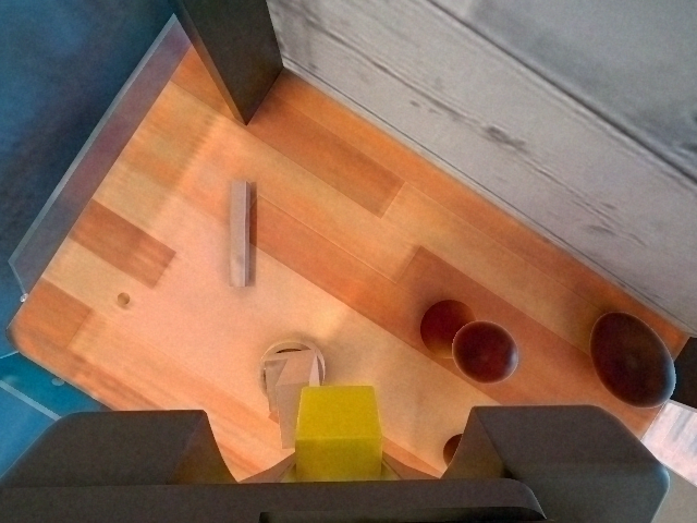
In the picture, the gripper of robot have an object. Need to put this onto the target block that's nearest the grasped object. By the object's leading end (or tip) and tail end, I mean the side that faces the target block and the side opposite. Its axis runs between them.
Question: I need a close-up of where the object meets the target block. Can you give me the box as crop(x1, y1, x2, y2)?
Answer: crop(230, 313, 440, 523)
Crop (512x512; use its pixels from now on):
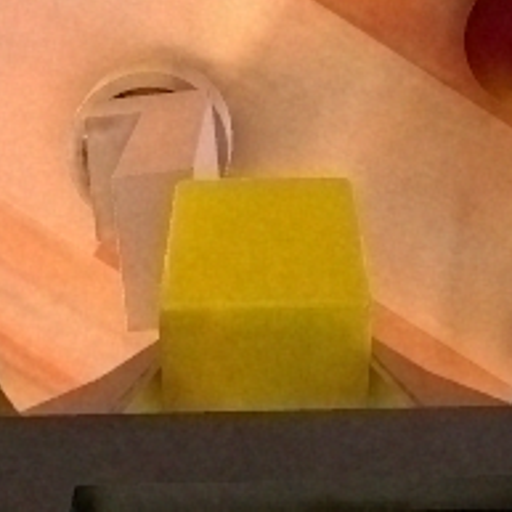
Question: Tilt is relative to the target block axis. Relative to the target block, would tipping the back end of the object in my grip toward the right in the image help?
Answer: No
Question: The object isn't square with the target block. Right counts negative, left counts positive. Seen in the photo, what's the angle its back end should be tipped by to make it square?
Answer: 2°
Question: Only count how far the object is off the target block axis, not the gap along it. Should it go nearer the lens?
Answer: Yes
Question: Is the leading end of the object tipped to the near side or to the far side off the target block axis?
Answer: Near side
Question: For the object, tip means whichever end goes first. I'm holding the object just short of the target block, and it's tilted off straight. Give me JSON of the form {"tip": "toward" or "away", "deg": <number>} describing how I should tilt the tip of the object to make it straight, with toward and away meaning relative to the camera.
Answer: {"tip": "away", "deg": 16}
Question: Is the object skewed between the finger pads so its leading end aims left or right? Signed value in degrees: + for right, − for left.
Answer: 0
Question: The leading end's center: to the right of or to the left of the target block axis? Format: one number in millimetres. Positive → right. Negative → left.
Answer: 20.6
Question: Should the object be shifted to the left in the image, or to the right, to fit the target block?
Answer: It should be shifted to the left.
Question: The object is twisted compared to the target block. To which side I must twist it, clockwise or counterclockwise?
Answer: Counterclockwise
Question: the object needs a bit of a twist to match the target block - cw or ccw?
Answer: ccw
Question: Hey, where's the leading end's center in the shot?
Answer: (264, 322)
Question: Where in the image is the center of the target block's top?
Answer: (157, 250)
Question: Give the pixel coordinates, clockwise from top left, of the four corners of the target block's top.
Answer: (107, 176), (190, 166), (208, 323), (125, 334)
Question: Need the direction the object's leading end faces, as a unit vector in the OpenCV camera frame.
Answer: [-0.03, -0.29, 0.96]
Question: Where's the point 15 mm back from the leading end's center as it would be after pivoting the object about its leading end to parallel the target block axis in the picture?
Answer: (265, 373)
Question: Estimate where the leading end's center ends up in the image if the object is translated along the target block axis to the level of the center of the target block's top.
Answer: (264, 290)
